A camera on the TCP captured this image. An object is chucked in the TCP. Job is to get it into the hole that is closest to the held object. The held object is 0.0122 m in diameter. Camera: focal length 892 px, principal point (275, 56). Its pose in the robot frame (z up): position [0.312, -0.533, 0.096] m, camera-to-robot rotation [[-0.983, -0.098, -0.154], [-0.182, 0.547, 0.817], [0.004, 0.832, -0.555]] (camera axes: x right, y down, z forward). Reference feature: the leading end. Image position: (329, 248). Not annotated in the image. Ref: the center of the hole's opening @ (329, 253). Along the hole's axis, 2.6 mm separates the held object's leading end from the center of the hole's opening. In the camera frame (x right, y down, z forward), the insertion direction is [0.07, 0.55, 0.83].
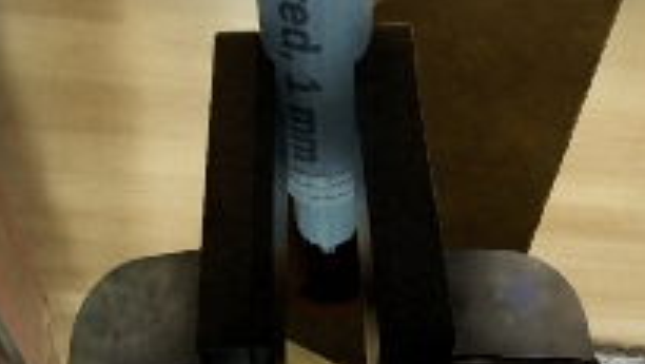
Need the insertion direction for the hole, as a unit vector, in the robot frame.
[-0.25, 0.97, 0.00]
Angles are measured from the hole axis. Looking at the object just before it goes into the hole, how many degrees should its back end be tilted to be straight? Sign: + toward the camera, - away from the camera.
+5°
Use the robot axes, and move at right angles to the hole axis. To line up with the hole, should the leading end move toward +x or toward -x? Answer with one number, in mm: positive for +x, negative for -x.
0.0
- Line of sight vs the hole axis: 21°
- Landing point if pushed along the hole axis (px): (329, 254)
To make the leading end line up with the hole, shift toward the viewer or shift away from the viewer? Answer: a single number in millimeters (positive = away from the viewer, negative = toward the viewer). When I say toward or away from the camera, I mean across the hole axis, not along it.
0.1
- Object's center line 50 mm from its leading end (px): (316, 34)
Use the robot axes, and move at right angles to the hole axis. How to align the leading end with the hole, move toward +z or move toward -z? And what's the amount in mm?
-z, 0.1 mm
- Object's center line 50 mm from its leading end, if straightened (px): (318, 69)
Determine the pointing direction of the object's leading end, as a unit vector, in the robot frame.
[-0.25, 0.96, 0.09]
